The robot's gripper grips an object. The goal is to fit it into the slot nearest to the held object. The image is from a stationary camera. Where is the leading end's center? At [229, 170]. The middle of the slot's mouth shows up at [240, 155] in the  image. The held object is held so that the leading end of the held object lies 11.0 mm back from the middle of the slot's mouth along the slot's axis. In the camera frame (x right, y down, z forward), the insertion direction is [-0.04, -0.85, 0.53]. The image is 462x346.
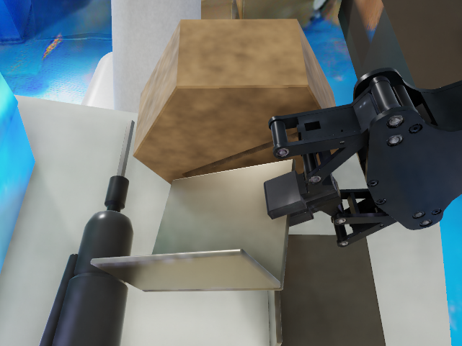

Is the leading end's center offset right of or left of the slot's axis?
left
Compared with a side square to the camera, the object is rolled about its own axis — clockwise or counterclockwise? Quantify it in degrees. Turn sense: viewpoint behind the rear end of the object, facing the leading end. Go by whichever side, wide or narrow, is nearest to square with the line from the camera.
counterclockwise, 36°
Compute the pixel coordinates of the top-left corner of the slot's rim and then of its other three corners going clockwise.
[181, 174], [304, 129], [307, 133], [185, 177]
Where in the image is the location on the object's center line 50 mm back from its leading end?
[213, 252]
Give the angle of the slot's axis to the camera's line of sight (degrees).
53°
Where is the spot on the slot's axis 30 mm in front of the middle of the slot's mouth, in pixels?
[242, 199]
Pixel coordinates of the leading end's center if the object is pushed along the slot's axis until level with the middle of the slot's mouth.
[229, 155]
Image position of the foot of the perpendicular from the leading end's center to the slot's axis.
[241, 170]
